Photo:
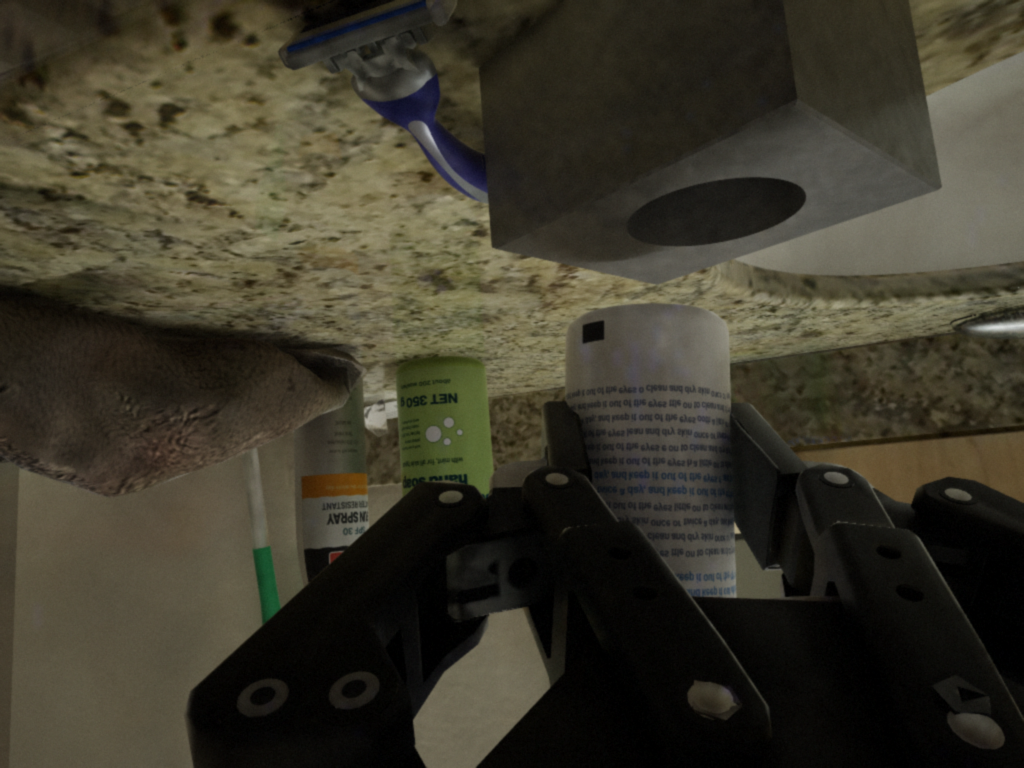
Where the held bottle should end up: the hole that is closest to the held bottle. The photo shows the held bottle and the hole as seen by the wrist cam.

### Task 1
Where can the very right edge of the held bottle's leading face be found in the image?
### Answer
(723, 316)

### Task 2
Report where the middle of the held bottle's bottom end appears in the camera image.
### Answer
(645, 320)

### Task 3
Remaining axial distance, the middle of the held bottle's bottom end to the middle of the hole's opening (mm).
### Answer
19.1 mm

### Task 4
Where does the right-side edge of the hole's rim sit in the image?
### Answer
(805, 201)

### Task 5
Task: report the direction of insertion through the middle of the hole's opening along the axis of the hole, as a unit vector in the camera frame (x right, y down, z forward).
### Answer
[-0.07, -0.98, 0.16]

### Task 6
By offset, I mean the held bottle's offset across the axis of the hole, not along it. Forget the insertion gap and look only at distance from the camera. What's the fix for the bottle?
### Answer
Move it toward the camera.

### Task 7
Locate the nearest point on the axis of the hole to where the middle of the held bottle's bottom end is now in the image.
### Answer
(723, 299)

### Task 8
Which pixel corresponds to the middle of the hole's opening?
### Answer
(713, 215)

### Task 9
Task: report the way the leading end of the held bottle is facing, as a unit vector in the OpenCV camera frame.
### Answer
[0.02, -0.99, 0.16]

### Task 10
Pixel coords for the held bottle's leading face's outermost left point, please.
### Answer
(571, 323)

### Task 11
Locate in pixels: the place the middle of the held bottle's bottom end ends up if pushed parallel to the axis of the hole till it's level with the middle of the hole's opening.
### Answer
(637, 243)

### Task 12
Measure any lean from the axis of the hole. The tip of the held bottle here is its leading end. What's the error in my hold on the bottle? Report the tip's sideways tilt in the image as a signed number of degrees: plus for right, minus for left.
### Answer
5°

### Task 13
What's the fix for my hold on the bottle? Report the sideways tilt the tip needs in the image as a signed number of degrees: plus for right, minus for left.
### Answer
-5°

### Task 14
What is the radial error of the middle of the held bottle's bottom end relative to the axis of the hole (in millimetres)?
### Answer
20.4
